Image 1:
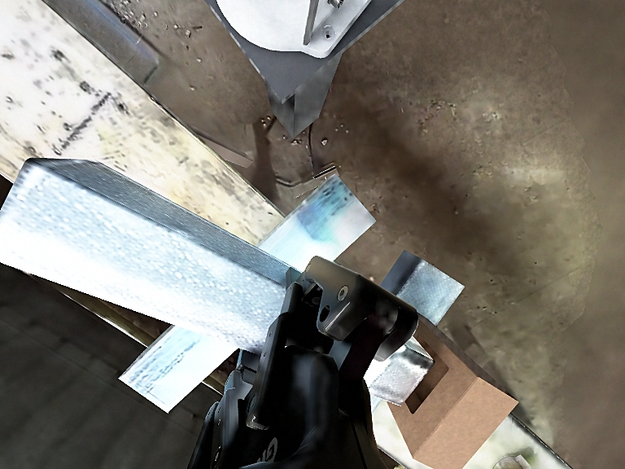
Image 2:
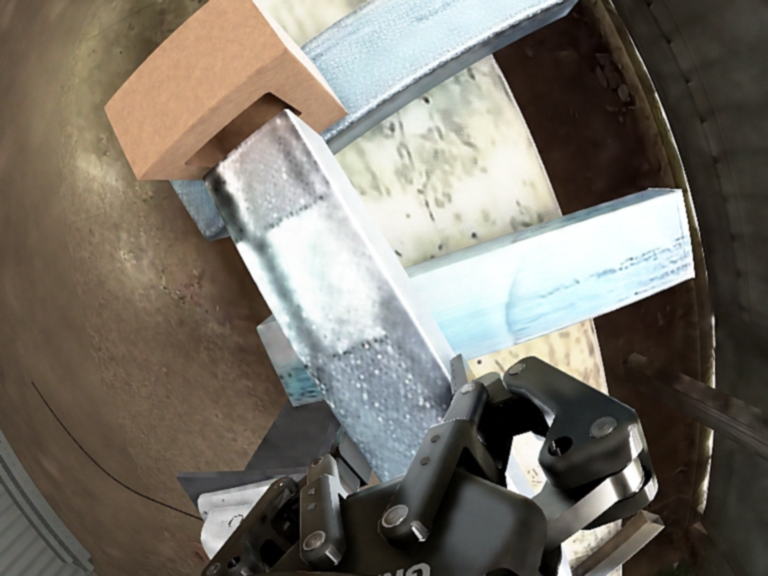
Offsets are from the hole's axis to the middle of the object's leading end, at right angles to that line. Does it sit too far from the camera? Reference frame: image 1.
Yes.
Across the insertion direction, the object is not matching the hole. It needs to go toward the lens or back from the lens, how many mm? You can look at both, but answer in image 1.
Toward the lens, 4.5 mm.
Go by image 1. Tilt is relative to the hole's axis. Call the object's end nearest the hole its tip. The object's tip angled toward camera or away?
away
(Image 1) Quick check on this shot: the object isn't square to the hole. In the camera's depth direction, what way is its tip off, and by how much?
Away from the camera, 9.4°
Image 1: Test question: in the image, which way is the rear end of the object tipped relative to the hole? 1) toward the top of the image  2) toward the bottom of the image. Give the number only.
2
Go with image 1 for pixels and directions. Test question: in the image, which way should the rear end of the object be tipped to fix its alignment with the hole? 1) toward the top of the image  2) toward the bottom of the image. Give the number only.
1
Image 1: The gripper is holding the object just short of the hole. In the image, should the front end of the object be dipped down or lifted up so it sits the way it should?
down
